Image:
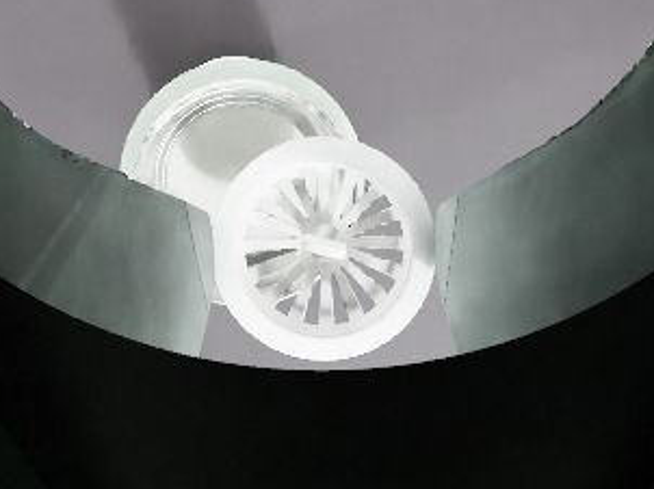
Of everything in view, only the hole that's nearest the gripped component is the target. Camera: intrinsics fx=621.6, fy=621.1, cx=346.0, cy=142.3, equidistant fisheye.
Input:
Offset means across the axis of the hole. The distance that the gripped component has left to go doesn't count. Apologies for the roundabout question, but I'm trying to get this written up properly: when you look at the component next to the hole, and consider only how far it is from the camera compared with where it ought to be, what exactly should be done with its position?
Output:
Move it closer to the camera
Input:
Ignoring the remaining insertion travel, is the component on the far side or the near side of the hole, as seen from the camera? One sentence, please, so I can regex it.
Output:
It is on the far side.
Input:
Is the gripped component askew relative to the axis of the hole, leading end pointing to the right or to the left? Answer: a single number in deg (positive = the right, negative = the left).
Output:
6
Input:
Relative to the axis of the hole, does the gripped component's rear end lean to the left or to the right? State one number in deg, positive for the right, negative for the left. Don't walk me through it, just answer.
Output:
-6
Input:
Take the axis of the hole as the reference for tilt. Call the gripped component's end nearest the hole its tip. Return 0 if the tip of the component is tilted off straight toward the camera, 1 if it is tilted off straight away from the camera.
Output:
1
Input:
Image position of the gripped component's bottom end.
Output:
[325, 242]
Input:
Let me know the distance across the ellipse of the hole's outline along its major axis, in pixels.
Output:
217
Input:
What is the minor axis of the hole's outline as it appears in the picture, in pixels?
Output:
211
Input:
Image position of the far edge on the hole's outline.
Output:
[281, 296]
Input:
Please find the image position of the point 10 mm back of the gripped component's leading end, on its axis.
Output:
[323, 247]
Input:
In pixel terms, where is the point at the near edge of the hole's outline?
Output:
[207, 95]
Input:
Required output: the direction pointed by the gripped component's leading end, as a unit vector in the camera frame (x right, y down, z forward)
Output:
[-0.01, 0.07, 1.00]
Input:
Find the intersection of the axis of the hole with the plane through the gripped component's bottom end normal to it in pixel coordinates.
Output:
[245, 208]
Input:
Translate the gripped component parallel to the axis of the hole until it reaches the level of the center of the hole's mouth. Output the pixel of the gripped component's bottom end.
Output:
[320, 233]
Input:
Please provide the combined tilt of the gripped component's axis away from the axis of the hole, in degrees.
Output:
16
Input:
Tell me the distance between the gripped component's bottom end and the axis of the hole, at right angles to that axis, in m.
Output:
0.018
